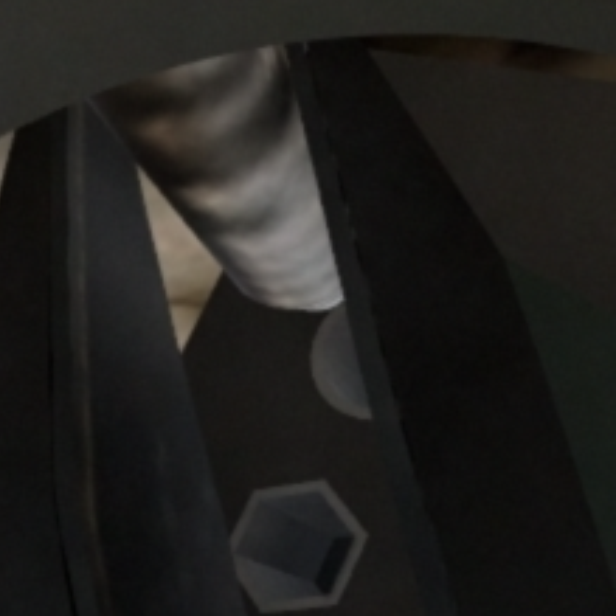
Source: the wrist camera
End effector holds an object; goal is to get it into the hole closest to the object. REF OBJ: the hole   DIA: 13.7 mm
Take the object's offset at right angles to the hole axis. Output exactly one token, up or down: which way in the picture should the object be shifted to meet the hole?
up
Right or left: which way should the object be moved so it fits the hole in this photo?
left
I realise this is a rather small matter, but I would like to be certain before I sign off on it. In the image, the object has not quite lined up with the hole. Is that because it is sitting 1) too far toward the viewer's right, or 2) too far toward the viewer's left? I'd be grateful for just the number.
1
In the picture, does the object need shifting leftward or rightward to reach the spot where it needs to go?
It needs shifting leftward.
